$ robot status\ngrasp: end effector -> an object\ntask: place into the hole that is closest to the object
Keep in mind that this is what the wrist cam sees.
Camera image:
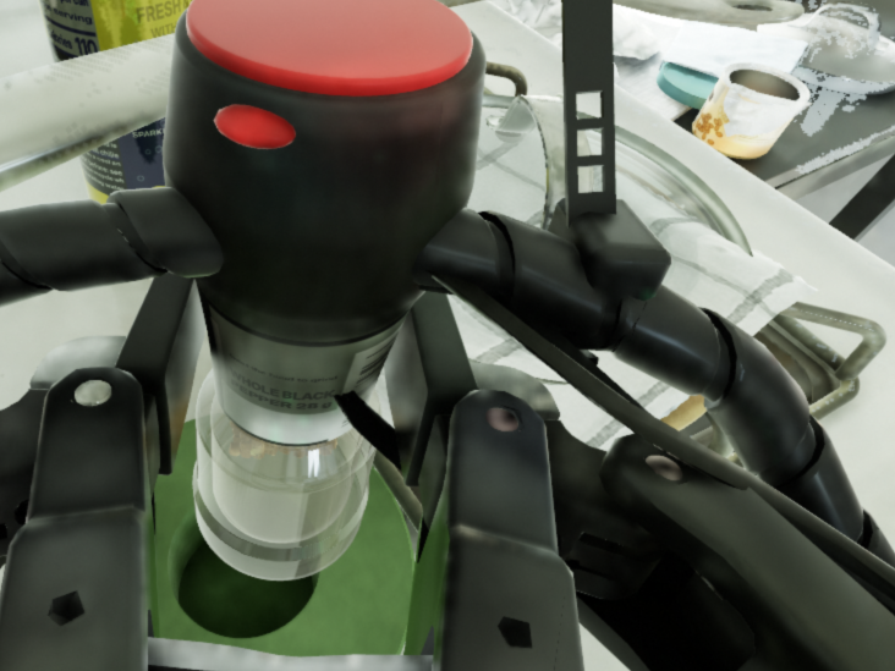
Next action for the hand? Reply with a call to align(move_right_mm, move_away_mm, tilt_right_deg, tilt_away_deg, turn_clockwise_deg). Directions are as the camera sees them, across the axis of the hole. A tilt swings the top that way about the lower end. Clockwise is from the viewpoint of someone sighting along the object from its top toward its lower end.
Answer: align(-9.0, -3.9, -1, -4, 0)
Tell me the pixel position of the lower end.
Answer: (278, 501)
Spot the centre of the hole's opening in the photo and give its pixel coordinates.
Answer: (245, 556)
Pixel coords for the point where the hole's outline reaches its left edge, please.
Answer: (168, 556)
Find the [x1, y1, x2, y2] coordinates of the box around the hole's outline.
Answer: [167, 485, 320, 638]
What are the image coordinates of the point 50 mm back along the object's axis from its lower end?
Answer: (292, 381)
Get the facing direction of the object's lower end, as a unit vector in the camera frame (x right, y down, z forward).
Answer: [-0.07, 0.68, 0.73]
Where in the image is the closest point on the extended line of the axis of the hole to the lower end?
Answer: (243, 516)
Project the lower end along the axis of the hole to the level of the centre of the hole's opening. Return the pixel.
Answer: (276, 542)
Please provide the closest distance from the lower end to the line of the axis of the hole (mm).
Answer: 9.8 mm
